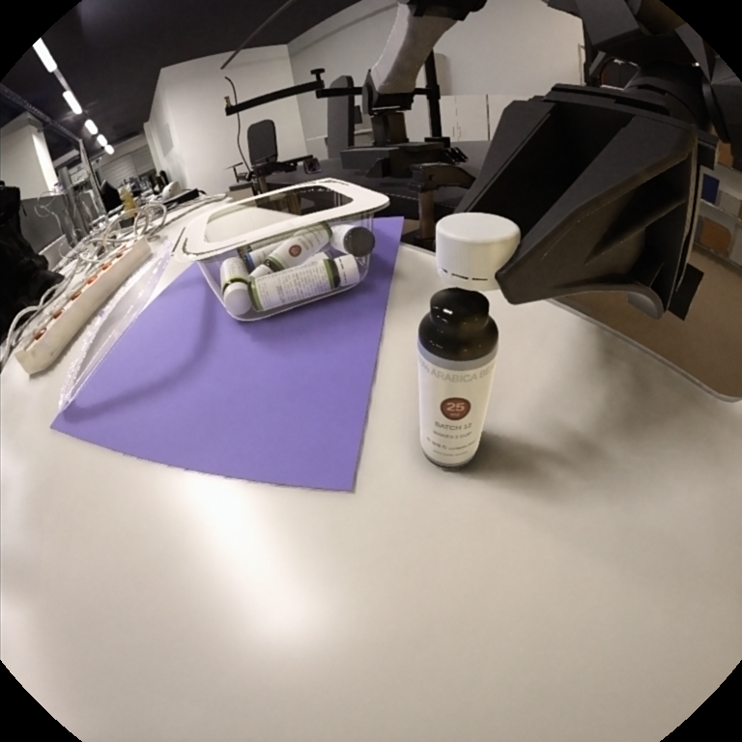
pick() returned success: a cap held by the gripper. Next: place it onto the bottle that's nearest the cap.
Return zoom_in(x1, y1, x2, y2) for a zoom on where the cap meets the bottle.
zoom_in(380, 190, 560, 370)
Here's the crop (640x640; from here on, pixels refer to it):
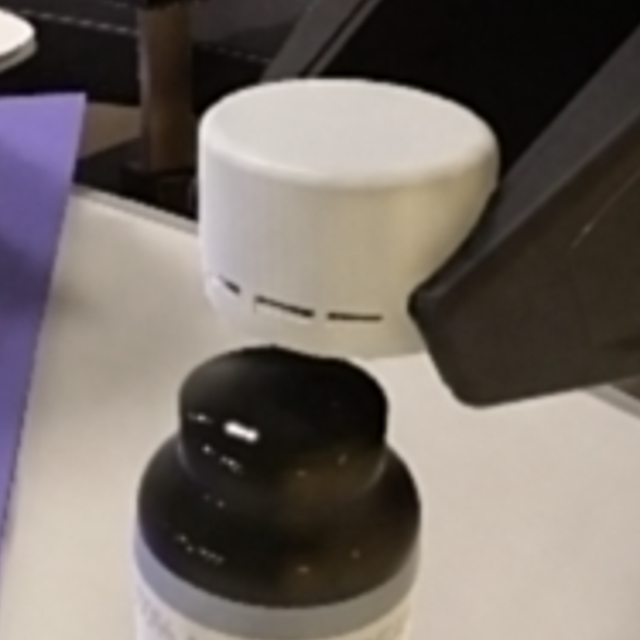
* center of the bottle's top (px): (284, 397)
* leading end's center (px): (343, 289)
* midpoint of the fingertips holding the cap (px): (316, 294)
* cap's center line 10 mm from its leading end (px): (347, 166)
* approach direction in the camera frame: [0.13, 0.72, 0.69]
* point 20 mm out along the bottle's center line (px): (288, 146)
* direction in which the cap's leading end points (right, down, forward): [0.14, 0.71, 0.69]
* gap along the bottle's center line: 7.0 mm
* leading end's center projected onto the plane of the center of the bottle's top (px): (338, 369)
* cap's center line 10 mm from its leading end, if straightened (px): (348, 165)
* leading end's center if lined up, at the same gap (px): (286, 315)
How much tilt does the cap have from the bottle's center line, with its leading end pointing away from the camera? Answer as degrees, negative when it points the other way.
1
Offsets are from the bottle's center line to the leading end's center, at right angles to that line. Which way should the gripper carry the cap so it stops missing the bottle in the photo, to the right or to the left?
It should carry it to the left.
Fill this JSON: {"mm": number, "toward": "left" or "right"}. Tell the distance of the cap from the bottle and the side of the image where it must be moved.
{"mm": 4.1, "toward": "left"}
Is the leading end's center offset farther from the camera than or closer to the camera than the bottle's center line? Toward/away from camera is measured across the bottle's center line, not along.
farther
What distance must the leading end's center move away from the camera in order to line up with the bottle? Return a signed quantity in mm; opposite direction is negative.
-4.8
